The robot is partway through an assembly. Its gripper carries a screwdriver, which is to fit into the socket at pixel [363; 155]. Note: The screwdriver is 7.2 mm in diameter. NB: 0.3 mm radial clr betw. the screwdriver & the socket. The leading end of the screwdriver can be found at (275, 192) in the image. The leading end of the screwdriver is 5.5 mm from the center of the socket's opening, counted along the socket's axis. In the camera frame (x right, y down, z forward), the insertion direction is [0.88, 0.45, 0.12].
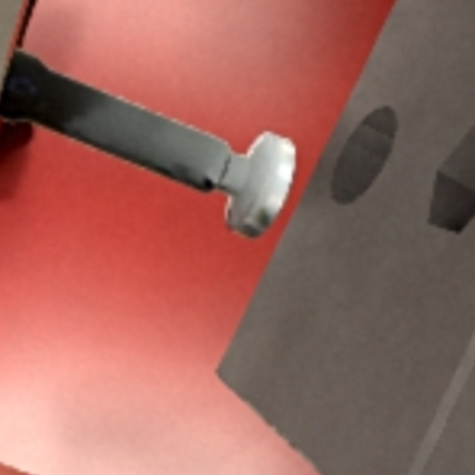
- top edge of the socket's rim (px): (389, 105)
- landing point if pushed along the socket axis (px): (344, 227)
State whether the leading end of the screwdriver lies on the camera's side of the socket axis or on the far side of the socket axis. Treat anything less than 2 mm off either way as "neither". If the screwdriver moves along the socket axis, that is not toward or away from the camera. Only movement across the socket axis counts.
camera's side
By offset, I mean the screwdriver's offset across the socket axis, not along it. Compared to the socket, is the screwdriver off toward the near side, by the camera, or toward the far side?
Toward the near side, 2.9 mm.
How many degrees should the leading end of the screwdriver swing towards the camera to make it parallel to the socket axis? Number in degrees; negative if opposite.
-2.7
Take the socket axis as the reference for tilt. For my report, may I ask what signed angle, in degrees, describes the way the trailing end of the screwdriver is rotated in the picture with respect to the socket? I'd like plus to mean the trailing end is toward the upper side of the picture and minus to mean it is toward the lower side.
-5.0°
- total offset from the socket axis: 0.58 cm
